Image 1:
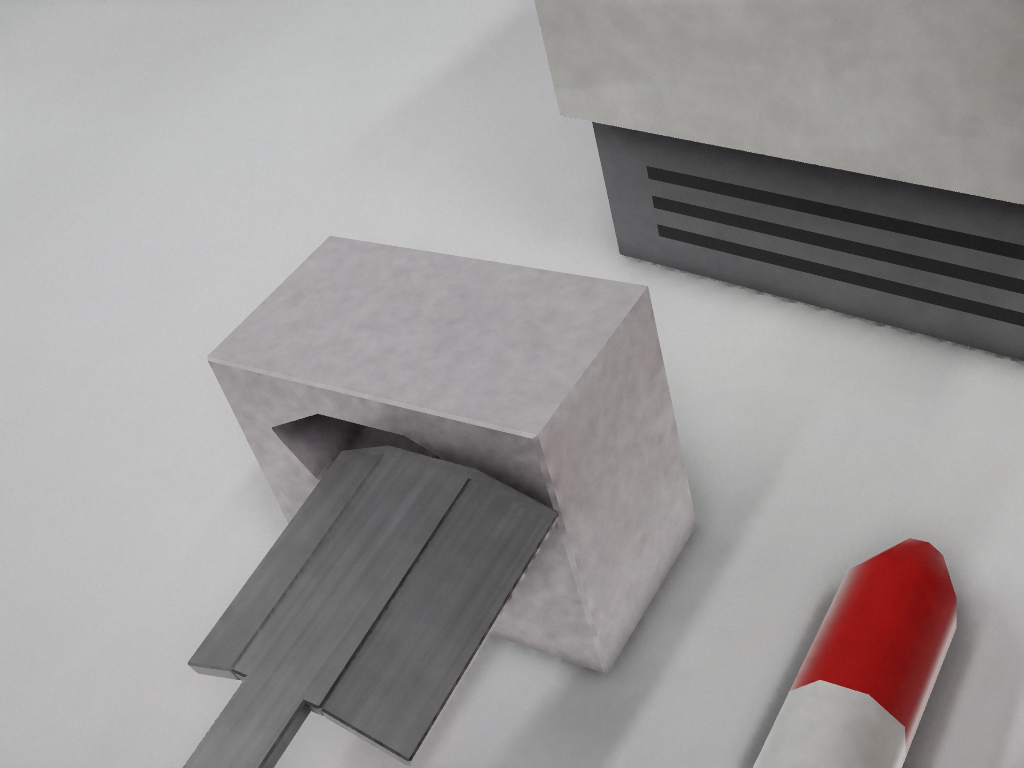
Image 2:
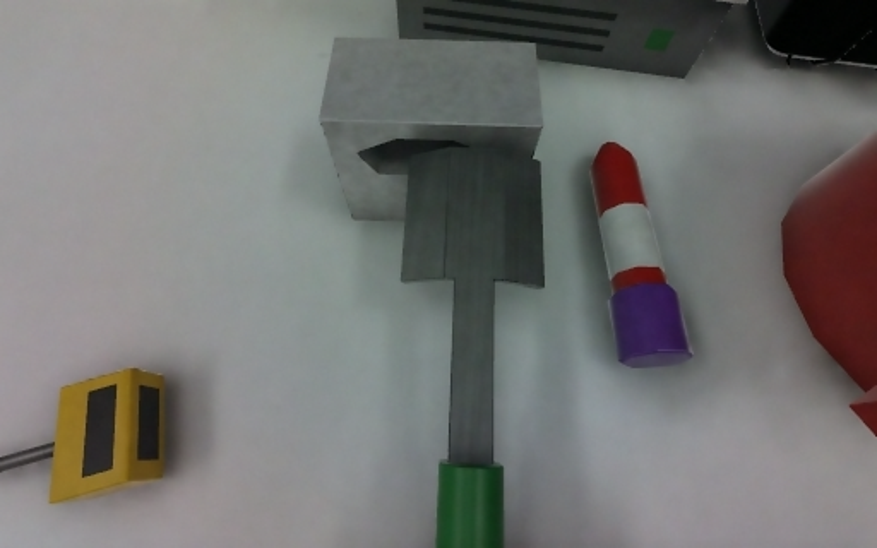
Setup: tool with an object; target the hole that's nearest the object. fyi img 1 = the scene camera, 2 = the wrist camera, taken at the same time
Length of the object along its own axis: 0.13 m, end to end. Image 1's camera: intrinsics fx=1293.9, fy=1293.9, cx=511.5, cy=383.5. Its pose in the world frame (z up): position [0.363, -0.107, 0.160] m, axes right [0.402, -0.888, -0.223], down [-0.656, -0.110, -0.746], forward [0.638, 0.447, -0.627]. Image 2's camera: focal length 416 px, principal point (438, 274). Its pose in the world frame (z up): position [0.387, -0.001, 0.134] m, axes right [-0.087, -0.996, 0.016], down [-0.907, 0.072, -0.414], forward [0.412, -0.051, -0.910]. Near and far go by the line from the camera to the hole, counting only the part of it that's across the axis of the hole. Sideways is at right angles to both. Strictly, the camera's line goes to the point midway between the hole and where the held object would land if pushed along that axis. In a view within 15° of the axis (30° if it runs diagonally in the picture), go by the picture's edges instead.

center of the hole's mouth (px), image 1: (376, 463)
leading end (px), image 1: (448, 485)
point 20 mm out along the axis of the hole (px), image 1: (294, 561)
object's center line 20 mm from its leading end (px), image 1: (372, 600)
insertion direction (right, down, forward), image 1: [0.50, -0.64, 0.58]
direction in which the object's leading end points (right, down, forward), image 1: [0.48, -0.72, 0.49]
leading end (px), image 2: (474, 160)
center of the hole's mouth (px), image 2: (425, 158)
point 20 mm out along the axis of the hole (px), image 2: (422, 216)
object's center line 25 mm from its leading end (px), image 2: (473, 240)
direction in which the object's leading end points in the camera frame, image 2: [0.04, -0.95, 0.30]
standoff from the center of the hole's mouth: 1.2 mm
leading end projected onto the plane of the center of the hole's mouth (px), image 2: (474, 157)
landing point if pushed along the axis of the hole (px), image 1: (453, 479)

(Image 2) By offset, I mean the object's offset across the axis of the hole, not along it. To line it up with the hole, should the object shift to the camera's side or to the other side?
the other side

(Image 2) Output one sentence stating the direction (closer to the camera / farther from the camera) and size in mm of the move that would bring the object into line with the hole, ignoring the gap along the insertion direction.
Move it 0.8 mm farther from the camera.

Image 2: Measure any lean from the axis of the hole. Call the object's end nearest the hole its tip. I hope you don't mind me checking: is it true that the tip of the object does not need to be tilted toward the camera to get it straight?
Yes

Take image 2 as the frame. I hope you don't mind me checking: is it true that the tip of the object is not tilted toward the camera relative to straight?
No

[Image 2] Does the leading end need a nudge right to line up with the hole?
no

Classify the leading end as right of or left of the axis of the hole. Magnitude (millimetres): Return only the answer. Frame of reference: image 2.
14.3 mm right

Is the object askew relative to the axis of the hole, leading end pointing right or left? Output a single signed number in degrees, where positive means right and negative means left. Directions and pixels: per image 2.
1.0

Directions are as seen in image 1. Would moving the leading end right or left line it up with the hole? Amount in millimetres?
10.1 mm left

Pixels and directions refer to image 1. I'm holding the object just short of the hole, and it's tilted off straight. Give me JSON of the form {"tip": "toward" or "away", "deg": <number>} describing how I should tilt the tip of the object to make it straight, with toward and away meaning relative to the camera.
{"tip": "away", "deg": 5.9}

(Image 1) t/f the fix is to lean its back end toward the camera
true
